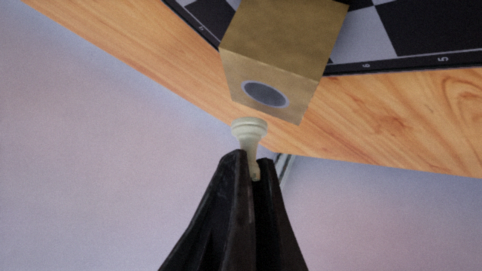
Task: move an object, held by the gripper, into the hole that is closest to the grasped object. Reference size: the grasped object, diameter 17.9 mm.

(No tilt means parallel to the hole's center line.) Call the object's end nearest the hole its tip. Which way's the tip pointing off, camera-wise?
Away from the camera.
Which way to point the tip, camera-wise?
Toward the camera.
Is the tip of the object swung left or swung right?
It's swung left.
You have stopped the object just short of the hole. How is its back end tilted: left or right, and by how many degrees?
Right, 20°
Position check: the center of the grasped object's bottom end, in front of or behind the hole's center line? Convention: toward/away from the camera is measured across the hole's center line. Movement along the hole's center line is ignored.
Behind
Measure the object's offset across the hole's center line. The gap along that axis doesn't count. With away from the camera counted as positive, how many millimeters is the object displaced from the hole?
5.8 mm
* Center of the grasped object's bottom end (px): (249, 123)
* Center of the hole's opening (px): (264, 95)
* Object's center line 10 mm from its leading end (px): (248, 143)
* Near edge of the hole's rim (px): (268, 86)
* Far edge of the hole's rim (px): (261, 102)
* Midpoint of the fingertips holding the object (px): (235, 162)
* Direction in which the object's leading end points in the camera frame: [0.04, -0.94, 0.34]
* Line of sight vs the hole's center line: 68°
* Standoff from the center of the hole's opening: 14.5 mm
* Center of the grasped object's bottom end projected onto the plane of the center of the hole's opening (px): (260, 98)
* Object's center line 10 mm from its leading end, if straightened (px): (241, 142)
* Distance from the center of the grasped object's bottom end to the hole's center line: 5.9 mm
